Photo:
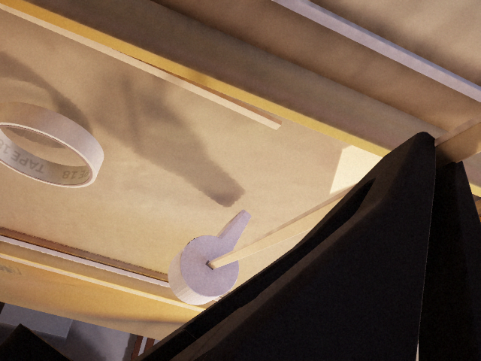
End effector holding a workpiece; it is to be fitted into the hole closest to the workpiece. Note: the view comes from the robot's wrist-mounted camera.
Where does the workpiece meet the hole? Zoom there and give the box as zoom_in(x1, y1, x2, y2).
zoom_in(170, 220, 270, 320)
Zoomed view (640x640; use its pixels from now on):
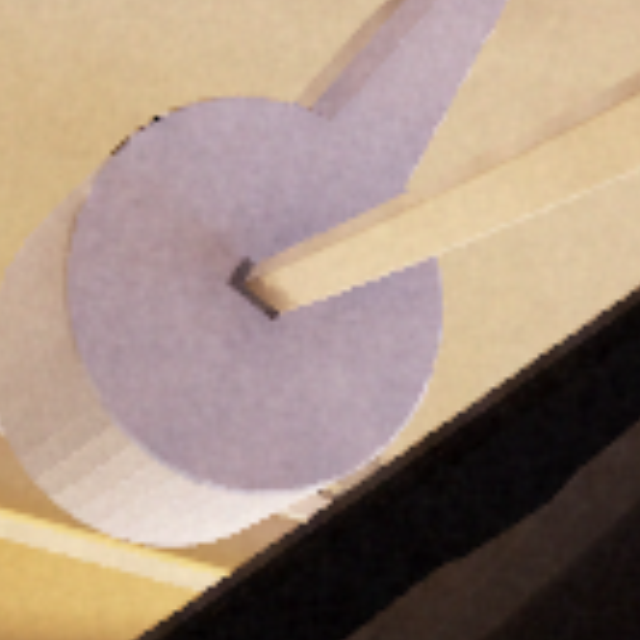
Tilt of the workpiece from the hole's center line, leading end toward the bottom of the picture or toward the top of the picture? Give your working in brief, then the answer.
Leading end at (269, 287)
50 mm back along its center line: (370, 238)
If it were straight, that would be at (431, 171)
The difference has a component of 71.0 px toward the bottom of the picture
At about 9.78 px/mm, that's 71.0 / 9.78 = 7.3 mm
Its tail end leans asin(7.3 / 50) = 8° that way, so its leading end points toward the top of the picture
Answer: up
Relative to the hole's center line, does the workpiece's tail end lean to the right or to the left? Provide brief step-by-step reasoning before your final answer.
Leading end at (269, 287)
50 mm back along its center line: (370, 238)
If it were straight, that would be at (431, 171)
The difference has a component of 57.5 px to the left
At about 9.33 px/mm, that's 57.5 / 9.33 = 6.2 mm
Its tail end leans asin(6.2 / 50) = 7° that way, so its leading end points to the right
Answer: left
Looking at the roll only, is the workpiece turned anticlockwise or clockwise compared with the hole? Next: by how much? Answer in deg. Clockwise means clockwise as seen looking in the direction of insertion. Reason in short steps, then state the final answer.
Across its leading end, its midline runs from (249, 272) to (290, 303)
Matched to the hole, that would run from (249, 271) to (289, 303)
So it's rolled about 2° anticlockwise
Answer: anticlockwise, 2°
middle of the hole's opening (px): (259, 288)
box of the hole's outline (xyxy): [225, 255, 293, 321]
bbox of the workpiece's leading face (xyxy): [241, 261, 297, 314]
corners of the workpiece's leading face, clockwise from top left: (257, 261), (297, 291), (282, 314), (241, 283)
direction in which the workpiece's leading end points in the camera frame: [-0.26, 0.28, 0.92]
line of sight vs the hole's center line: 23°
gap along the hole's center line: 3.1 mm
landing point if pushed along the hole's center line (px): (261, 294)
